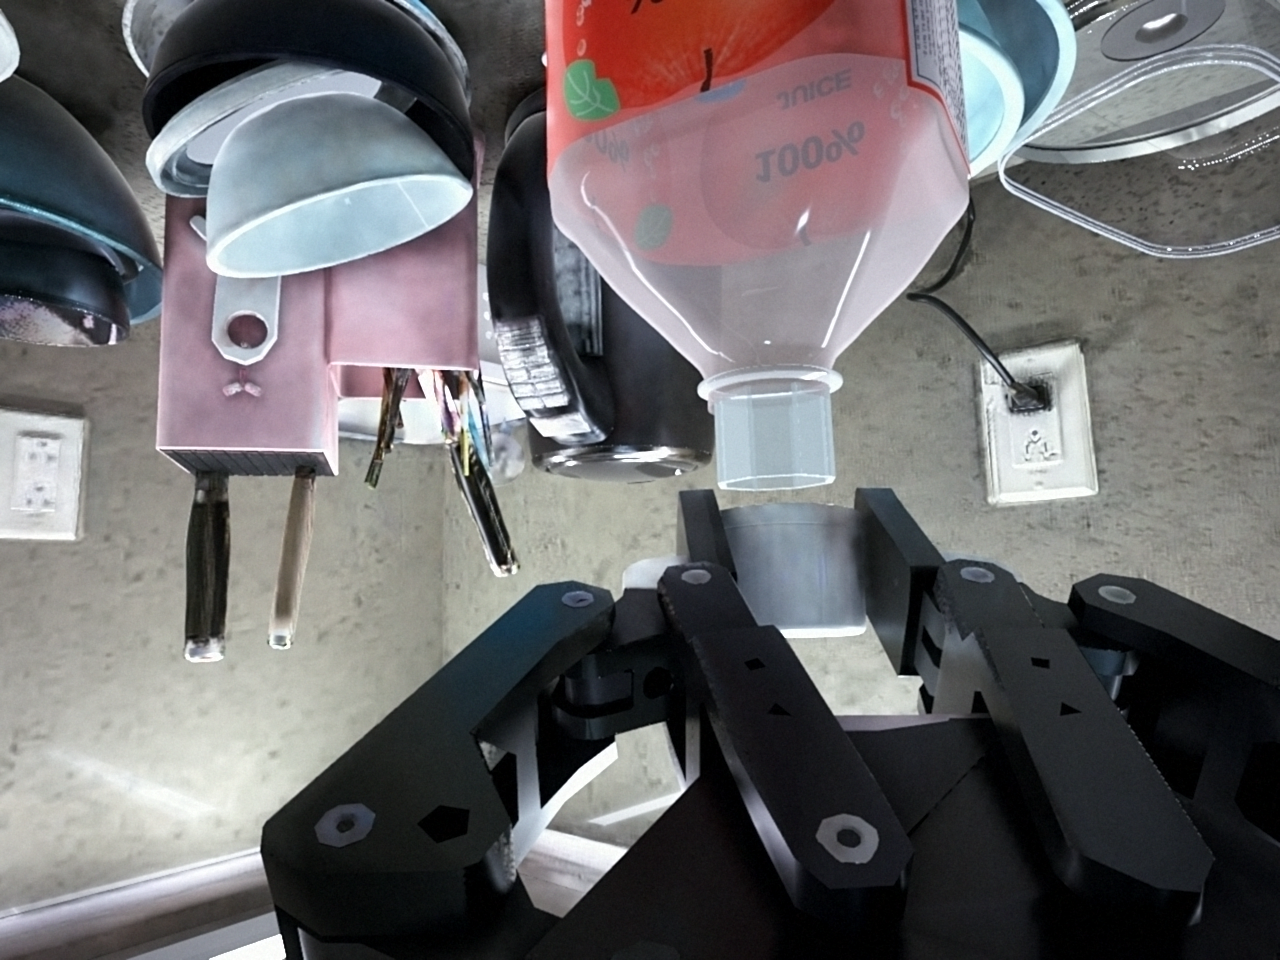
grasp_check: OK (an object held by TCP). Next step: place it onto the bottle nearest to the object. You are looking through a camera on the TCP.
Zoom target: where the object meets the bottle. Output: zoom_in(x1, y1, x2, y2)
zoom_in(670, 410, 910, 650)
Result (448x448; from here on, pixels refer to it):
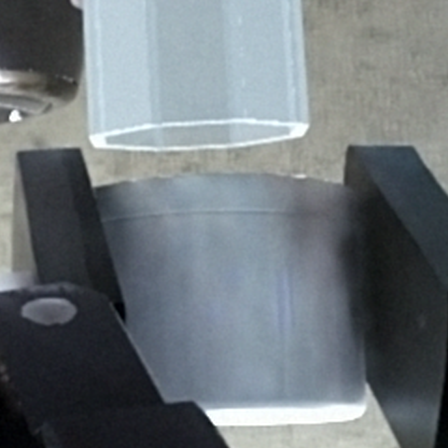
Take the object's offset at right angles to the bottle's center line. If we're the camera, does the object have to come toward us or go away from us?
away from us
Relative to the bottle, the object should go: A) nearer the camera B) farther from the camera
B
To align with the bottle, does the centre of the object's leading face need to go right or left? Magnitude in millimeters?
0.7 mm left
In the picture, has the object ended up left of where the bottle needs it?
No
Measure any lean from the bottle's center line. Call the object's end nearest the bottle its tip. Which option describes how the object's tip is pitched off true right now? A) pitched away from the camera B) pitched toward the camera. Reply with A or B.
A
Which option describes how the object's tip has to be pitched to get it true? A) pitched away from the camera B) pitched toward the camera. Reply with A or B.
B
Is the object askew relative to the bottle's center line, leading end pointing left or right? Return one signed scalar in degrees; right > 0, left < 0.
0
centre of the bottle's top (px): [197, 136]
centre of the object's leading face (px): [206, 200]
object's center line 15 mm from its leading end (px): [212, 337]
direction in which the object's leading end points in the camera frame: [0.00, -0.97, 0.23]
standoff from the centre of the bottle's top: 8.8 mm
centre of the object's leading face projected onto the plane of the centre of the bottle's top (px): [202, 122]
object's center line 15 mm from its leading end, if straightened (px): [213, 337]
